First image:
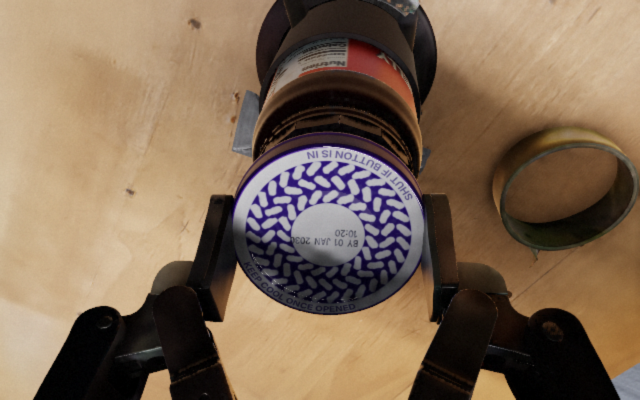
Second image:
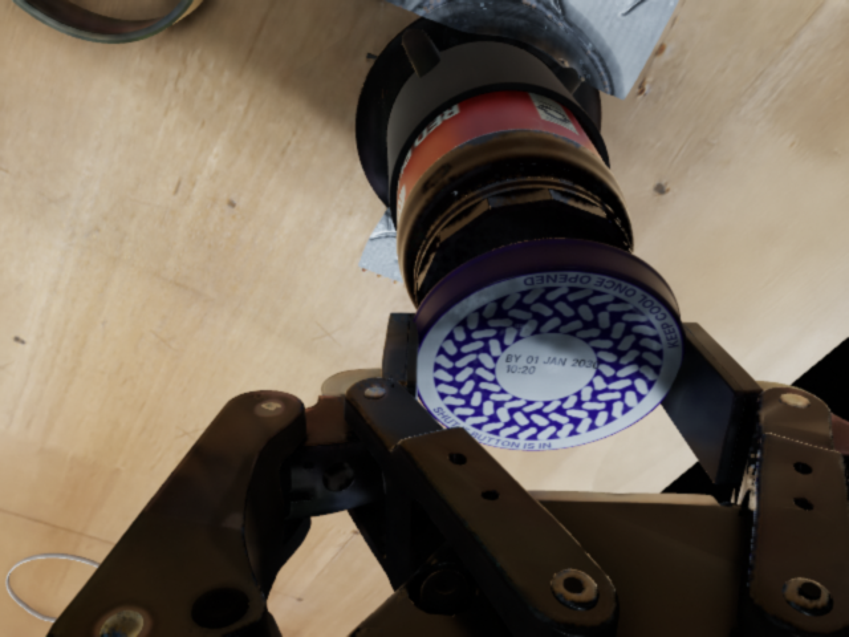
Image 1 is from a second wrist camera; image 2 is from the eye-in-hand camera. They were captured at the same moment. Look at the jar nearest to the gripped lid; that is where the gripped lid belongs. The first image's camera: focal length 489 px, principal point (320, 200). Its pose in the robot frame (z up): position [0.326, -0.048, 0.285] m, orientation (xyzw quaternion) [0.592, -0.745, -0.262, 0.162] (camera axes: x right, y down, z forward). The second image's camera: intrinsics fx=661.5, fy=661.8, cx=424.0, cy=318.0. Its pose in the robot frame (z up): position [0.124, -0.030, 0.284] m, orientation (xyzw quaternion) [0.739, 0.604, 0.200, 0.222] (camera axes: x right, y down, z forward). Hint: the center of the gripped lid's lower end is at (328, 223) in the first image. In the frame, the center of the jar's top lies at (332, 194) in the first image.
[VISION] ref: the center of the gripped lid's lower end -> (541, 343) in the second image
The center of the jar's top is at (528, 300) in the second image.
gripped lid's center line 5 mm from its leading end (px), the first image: (328, 230)
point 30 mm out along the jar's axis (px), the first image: (328, 247)
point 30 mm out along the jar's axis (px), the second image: (548, 371)
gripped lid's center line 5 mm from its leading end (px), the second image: (544, 358)
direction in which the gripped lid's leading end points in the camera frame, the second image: [0.01, -0.69, 0.72]
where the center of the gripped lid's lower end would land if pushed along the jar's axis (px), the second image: (530, 303)
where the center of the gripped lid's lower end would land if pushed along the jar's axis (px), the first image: (331, 192)
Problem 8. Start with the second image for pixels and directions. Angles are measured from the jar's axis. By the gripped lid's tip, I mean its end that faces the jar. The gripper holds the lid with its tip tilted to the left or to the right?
The tip is tilted to the right.
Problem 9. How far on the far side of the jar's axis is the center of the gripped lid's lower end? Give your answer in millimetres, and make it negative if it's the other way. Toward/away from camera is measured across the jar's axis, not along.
1
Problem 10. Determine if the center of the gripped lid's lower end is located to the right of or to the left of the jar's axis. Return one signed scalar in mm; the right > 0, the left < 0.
0
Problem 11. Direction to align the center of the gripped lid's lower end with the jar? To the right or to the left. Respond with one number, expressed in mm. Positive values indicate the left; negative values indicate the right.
0
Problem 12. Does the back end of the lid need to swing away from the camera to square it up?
No
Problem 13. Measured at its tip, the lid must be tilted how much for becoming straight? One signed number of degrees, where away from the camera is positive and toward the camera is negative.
+8°
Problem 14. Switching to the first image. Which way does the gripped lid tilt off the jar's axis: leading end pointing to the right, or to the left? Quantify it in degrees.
1° left
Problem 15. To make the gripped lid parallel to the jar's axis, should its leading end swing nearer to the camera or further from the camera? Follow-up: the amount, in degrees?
9° nearer
